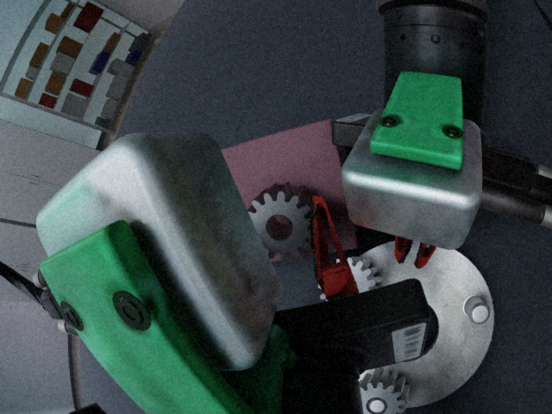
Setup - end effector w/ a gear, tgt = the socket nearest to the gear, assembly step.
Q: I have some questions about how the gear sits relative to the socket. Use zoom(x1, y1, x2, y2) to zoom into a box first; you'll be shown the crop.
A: zoom(240, 140, 380, 280)
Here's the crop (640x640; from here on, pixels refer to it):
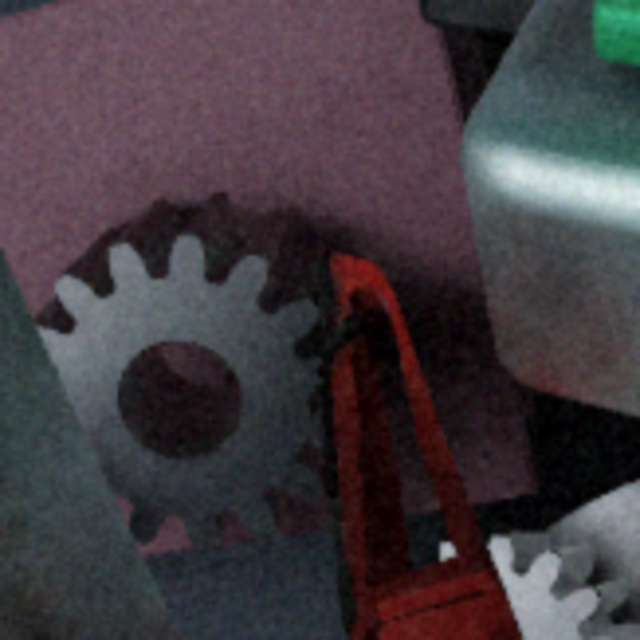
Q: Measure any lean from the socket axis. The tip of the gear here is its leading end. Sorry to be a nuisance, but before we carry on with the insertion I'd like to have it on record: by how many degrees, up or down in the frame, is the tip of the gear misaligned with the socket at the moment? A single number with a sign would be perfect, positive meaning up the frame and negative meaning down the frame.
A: +13°
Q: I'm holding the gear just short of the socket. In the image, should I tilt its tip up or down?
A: Down
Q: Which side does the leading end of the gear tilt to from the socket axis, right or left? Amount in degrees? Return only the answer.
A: 5° left
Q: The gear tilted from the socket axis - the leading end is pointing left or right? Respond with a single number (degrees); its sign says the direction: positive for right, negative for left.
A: -5
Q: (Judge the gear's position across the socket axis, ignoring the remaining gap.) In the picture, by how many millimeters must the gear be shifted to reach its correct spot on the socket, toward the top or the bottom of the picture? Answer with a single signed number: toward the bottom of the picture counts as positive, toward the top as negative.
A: +2 mm
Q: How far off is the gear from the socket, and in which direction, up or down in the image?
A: 2 mm up
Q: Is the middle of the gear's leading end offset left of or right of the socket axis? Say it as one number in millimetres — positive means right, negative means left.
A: 4
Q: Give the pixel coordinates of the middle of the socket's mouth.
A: [198, 345]
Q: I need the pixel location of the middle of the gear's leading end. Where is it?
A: [211, 337]
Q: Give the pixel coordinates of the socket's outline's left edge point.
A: [61, 342]
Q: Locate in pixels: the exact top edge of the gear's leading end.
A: [205, 190]
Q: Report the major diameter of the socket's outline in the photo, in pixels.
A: 291
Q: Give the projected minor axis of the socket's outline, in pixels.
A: 278
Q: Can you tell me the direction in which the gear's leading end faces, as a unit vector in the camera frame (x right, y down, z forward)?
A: [0.19, -0.29, 0.94]
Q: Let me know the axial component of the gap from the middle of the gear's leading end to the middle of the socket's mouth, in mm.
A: 8
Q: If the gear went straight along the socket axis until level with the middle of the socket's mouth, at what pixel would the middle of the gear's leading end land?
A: [223, 332]
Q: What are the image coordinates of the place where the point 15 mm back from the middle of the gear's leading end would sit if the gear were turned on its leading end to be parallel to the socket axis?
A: [183, 346]
